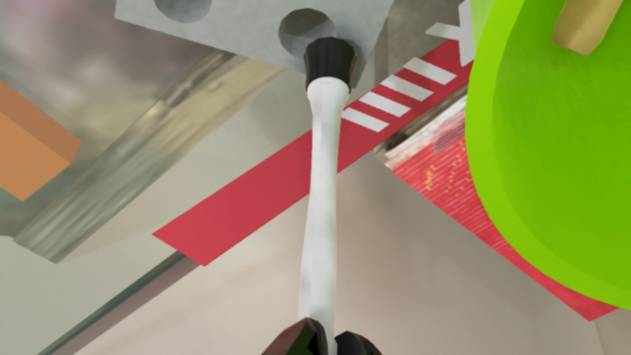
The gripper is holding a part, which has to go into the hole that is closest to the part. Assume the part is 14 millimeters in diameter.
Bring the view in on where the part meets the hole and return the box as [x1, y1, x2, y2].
[180, 0, 480, 300]
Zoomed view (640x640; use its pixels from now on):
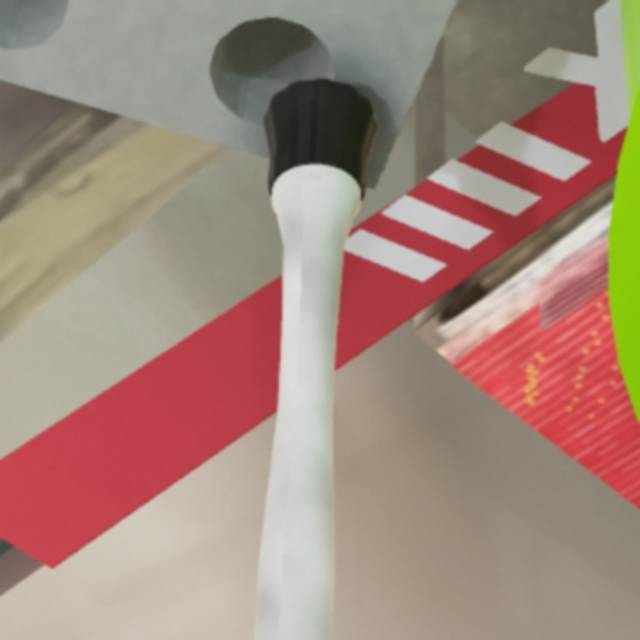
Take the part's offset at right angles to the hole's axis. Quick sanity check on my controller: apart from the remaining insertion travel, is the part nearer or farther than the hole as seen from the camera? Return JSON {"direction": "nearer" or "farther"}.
{"direction": "farther"}
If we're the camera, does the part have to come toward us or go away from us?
toward us
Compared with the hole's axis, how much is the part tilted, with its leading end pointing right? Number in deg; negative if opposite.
-1.2
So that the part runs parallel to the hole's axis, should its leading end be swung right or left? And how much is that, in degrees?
1.2° right
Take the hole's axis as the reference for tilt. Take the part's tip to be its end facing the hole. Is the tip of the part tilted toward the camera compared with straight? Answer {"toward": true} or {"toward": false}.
{"toward": true}
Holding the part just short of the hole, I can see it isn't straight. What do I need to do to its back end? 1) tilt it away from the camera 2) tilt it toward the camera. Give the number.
2
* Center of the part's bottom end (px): [320, 115]
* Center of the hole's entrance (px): [272, 73]
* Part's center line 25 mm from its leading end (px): [312, 273]
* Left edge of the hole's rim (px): [209, 67]
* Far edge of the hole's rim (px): [267, 126]
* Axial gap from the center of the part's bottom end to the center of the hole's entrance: 3 mm
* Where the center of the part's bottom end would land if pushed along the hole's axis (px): [321, 102]
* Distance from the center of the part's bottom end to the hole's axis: 7 mm
